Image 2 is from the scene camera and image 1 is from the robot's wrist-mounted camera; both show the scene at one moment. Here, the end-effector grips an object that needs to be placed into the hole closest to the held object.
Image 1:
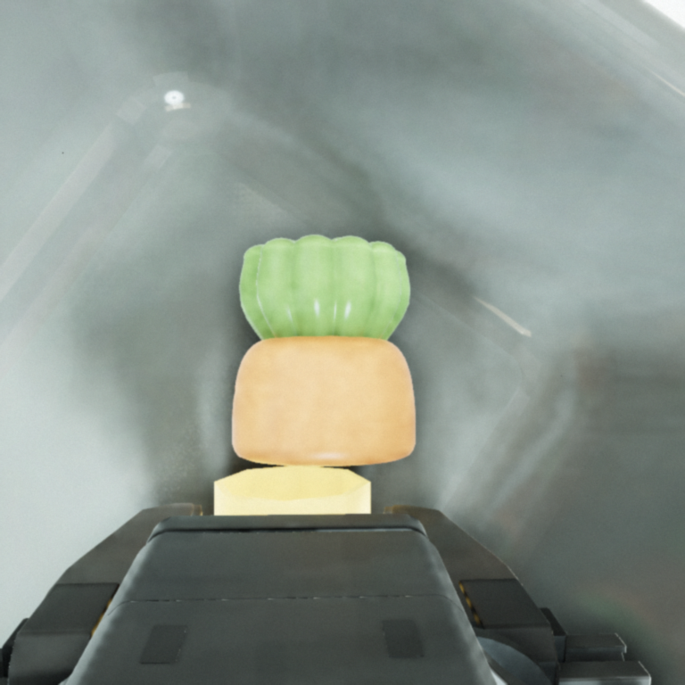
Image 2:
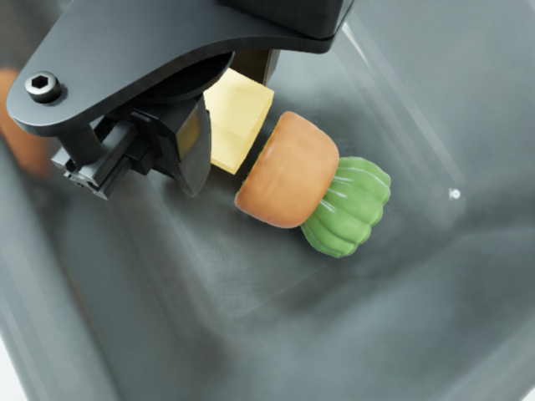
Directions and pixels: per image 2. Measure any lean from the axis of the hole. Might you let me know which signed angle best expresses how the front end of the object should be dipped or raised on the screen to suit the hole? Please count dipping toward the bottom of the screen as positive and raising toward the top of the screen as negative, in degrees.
+3°

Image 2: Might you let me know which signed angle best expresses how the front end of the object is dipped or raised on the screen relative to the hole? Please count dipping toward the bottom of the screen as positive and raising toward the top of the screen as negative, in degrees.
-3°

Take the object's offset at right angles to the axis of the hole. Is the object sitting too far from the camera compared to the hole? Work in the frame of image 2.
Yes

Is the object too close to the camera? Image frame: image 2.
No.

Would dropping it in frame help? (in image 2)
Yes

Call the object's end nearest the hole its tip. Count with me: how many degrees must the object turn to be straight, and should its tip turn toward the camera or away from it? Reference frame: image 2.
4 degrees, away from the camera.
